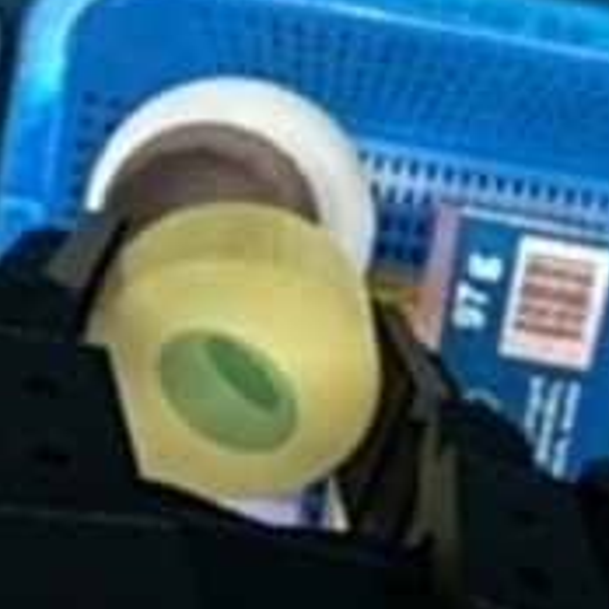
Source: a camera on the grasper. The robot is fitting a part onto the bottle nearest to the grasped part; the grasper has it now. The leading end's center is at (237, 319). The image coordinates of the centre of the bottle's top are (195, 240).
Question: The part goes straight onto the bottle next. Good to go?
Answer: Not yet. Tilt the part's tail end 2° to the left and 23° toward the top of the picture, pivoting on its leading end. Move the part 8.6 mm to the left and 10.7 mm toward the top of the picture. Then push it straight on.
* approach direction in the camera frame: [0.00, -0.07, 1.00]
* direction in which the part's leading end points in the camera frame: [-0.04, -0.46, 0.89]
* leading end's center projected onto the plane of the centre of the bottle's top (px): (247, 303)
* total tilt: 23°
